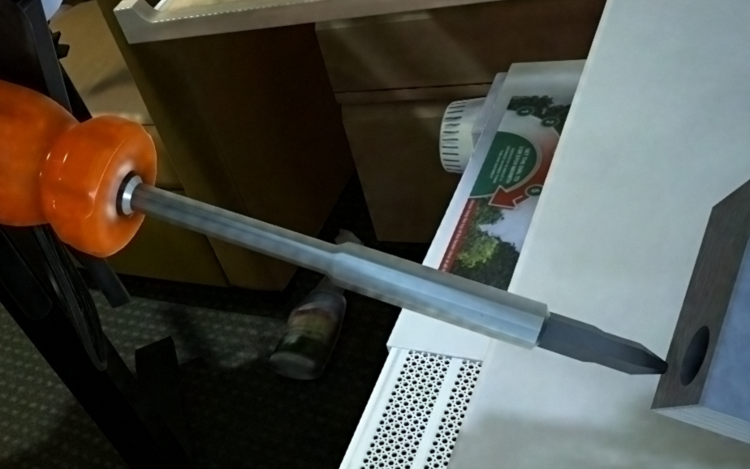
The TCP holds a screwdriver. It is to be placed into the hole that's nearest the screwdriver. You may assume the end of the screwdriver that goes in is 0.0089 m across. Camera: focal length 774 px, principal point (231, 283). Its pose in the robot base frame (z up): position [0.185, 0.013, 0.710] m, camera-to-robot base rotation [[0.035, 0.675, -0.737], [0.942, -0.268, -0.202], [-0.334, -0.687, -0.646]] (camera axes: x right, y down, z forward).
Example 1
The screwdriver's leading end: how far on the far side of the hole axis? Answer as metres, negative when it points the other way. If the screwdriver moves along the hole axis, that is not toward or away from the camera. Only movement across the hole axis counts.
+0.0077
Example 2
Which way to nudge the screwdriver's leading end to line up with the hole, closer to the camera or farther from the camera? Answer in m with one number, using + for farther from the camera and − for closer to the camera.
-0.0077
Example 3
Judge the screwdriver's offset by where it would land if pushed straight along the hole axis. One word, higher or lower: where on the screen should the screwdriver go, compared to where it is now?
higher
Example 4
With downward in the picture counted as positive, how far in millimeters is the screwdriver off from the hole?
+3.5 mm
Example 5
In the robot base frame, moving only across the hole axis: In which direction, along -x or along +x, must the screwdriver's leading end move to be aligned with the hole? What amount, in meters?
+x, 0.0033 m
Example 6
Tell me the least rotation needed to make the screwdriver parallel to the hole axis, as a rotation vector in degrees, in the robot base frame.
[0, 0, 0]
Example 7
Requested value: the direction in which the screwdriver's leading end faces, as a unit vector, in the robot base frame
[0.44, 0.83, -0.35]
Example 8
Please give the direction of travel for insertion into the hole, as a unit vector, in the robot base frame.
[0.44, 0.83, -0.34]
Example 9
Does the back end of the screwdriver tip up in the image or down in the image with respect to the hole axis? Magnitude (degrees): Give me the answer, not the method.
0 deg
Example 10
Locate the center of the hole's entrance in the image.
(694, 355)
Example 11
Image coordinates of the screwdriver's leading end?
(665, 368)
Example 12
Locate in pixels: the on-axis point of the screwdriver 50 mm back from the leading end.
(386, 277)
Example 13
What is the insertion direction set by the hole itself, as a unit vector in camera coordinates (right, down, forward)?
[0.91, 0.31, -0.27]
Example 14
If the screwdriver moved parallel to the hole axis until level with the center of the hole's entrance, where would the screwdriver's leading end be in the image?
(674, 371)
